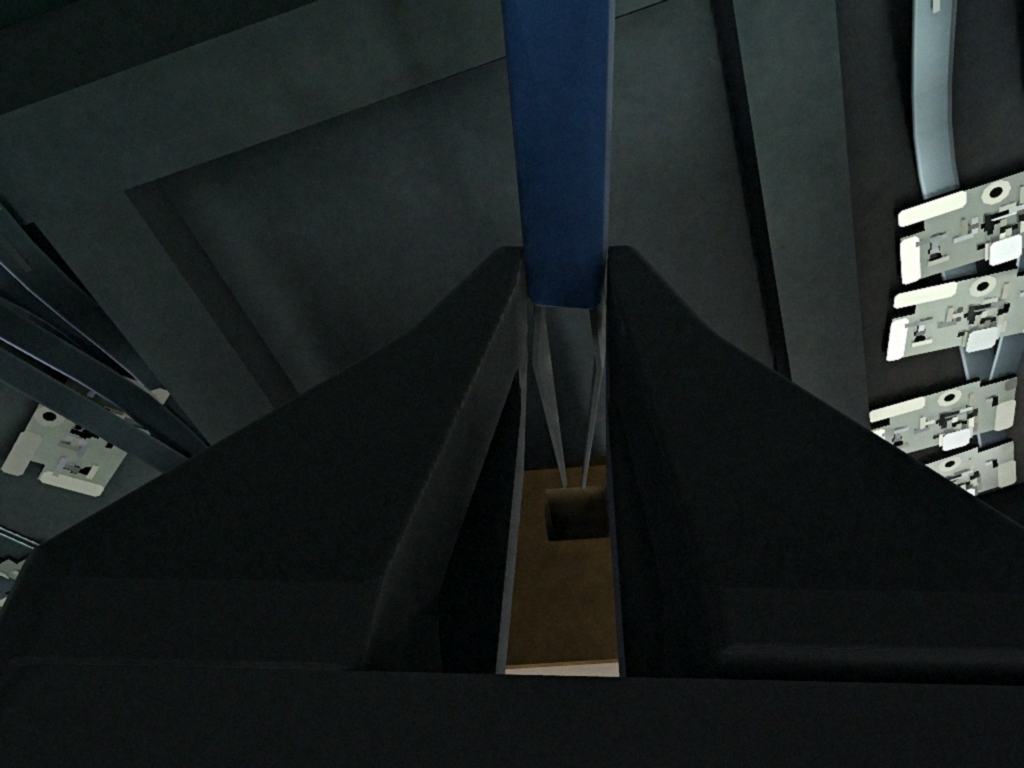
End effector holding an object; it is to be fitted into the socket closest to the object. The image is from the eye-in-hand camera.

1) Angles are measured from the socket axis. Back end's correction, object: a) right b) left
b
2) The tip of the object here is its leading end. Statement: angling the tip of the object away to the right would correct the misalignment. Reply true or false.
true
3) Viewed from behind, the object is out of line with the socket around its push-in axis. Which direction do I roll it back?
Counterclockwise
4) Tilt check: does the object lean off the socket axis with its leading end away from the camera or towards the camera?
Towards
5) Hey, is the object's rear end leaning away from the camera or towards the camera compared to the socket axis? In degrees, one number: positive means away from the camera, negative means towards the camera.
4
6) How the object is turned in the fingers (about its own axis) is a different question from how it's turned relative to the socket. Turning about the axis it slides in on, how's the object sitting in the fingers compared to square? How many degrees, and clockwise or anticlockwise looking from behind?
5 degrees clockwise
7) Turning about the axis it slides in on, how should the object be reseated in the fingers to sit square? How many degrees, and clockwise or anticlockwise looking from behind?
5 degrees anticlockwise
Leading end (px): [574, 485]
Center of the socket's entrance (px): [577, 513]
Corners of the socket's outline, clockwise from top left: [543, 489], [607, 484], [611, 537], [546, 541]
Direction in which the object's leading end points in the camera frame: [0.06, 0.45, 0.89]
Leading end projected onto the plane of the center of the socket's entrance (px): [577, 513]
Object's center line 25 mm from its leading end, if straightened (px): [568, 434]
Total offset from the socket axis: 0.1 mm
